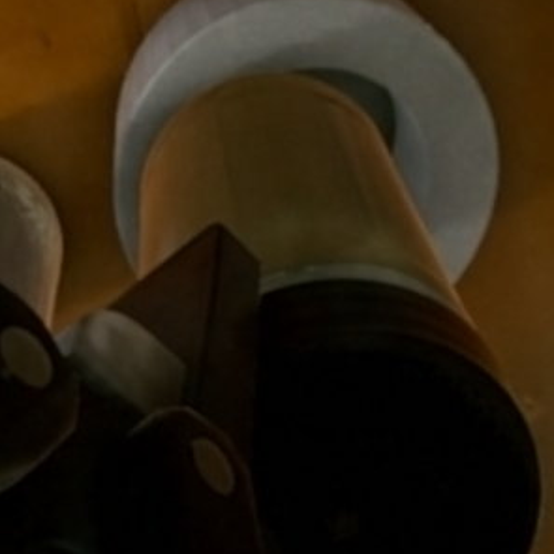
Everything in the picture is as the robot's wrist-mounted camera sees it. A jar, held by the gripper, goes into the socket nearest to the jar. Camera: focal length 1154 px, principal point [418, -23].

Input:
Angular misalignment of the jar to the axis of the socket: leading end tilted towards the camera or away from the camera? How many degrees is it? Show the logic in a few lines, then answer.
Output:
Leading end at [267, 185]
50 mm back along its center line: [299, 332]
If it were straight, that would be at [307, 315]
The difference has a component of 12.1 px away from the camera
At about 6.6 px/mm, that's 12.1 / 6.6 = 1.8 mm
Its rear end leans asin(1.8 / 50) = 2° that way, so its leading end points towards the camera
Answer: towards, 2°

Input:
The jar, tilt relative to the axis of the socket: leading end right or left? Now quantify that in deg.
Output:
right, 2°

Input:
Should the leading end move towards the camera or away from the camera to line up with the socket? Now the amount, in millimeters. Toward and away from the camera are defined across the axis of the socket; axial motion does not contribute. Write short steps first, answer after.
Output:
Leading end at [267, 185], socket at [314, 183]
Gap along the axis ≈ 4.8 mm
Pushed straight in, it lands at [264, 175]
Its miss has a component of 25.4 px towards the camera
Scale that way ≈ 5.1 px/mm
Offset = 25.4 / 5.1 = 5.0 mm
Answer: away, 5.0 mm
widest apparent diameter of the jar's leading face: 245 px
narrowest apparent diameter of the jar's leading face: 221 px
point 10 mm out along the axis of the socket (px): [322, 203]
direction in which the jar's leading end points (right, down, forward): [-0.21, -0.23, 0.95]
